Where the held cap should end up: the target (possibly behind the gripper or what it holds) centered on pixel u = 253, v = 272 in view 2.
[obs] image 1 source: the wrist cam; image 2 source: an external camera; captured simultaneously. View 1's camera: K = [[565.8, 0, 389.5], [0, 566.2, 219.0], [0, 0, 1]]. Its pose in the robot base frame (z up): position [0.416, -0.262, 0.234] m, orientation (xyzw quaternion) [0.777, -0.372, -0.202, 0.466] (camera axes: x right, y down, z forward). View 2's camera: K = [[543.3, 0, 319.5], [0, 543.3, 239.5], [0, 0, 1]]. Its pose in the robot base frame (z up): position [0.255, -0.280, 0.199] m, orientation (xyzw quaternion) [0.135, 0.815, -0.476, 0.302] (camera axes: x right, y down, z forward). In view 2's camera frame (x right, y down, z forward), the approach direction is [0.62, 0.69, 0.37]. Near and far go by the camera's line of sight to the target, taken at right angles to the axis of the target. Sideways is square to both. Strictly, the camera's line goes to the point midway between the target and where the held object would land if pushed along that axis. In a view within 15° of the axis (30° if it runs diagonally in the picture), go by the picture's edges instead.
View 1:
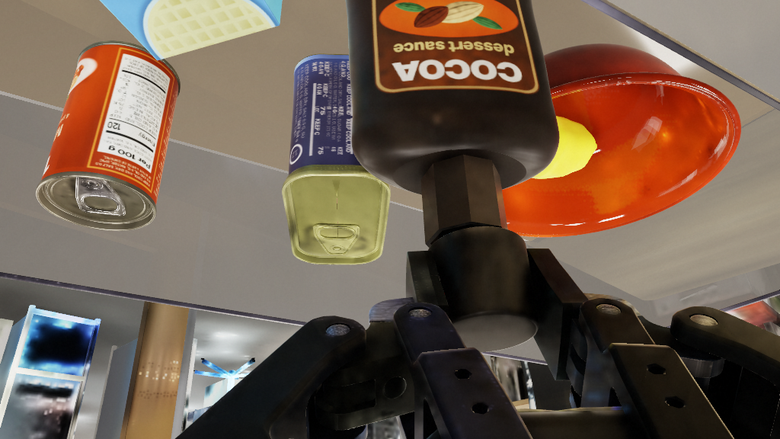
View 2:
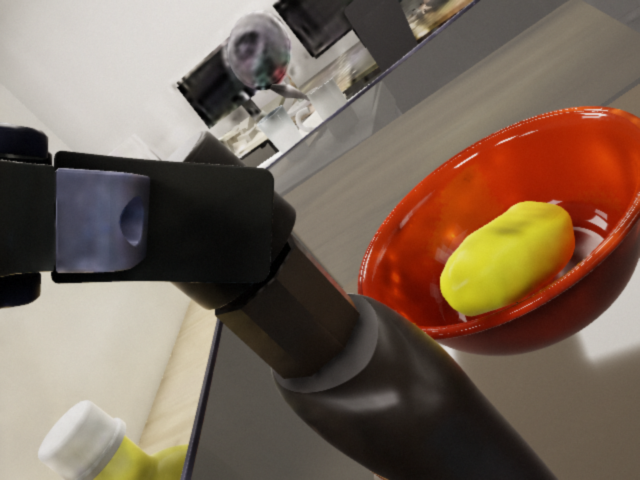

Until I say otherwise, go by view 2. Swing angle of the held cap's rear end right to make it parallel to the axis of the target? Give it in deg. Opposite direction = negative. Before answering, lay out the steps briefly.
Leading end at [248, 256]
10 mm back along its center line: [216, 228]
If it were straight, that would be at [218, 225]
The difference has a component of 3.3 px left
At about 4.55 px/mm, that's 3.3 / 4.55 = 0.7 mm
Its rear end leans asin(0.7 / 10) = 4° that way, so its leading end points right
Final answer: 4
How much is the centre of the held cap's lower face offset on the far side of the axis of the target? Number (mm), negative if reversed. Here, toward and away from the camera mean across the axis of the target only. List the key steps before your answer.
View 2: leading end at [248, 256], target at [253, 272]
View 1: leading end at [475, 252], target at [467, 242]
Let g be the gap along the axis, d the offset away from view 2's camera, and s the offset to the right in view 2
s ≈ 1.6 mm
In view 2 it looks 3.3 mm out along the axis: 0.94 g + 0.33 d = 3.3
In view 1 it looks 2.0 mm across the axis (right is positive): 0.95 d - 0.33 s = 2.0
Solving: g = 2.6 mm, d = 2.7 mm
Final answer: 2.7
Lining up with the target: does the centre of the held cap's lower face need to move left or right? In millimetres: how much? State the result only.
1.6 mm left
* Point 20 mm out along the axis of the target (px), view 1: [474, 304]
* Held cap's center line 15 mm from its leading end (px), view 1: [481, 297]
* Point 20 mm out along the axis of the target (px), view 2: [190, 208]
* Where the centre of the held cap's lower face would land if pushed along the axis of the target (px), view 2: [256, 264]
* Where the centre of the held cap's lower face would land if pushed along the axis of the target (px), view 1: [474, 244]
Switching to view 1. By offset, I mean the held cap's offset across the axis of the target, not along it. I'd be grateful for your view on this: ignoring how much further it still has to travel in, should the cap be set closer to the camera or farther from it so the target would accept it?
closer
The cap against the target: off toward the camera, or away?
away
